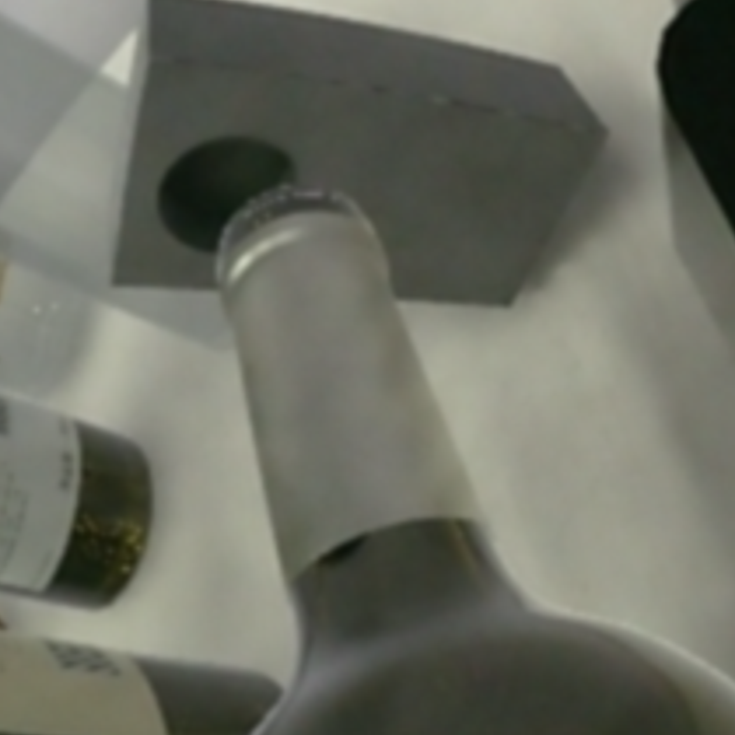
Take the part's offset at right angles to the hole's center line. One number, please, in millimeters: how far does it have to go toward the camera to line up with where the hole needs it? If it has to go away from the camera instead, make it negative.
-6.6 mm
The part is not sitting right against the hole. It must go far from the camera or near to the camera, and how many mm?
Far from the camera, by 6.6 mm.
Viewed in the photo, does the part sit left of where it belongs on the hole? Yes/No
No
